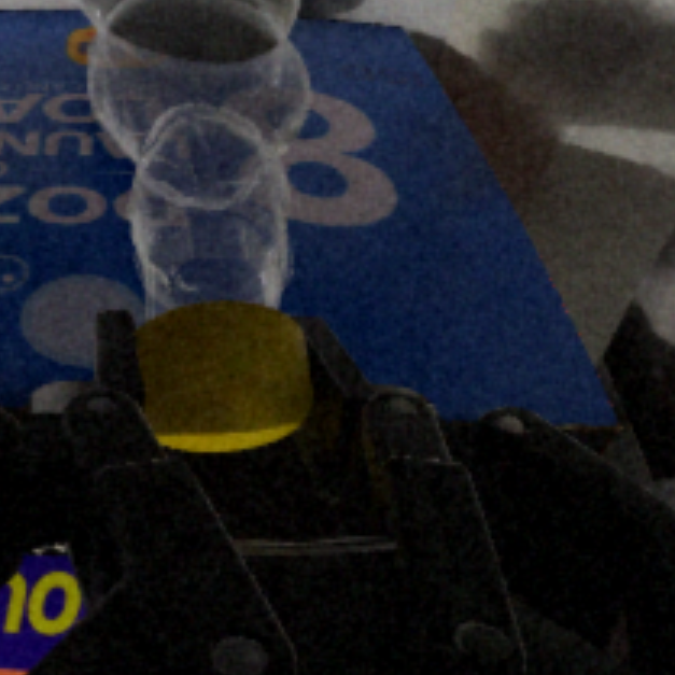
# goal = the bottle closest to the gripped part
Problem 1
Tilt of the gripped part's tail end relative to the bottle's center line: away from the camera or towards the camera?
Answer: Away
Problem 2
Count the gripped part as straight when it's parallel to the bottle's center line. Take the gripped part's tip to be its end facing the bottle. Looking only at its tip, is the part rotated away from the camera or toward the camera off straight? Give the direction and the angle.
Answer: Toward the camera, 14°
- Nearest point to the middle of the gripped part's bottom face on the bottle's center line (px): (217, 357)
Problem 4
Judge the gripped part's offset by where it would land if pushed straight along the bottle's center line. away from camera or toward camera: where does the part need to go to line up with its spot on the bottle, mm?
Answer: away from camera, 3 mm
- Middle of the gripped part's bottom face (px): (215, 347)
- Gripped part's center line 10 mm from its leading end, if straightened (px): (218, 386)
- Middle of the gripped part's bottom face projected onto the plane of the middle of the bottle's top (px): (211, 295)
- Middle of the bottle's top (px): (213, 305)
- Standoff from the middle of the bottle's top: 15 mm
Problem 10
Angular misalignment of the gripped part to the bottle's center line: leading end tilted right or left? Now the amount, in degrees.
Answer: 1° left
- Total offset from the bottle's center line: 3 mm
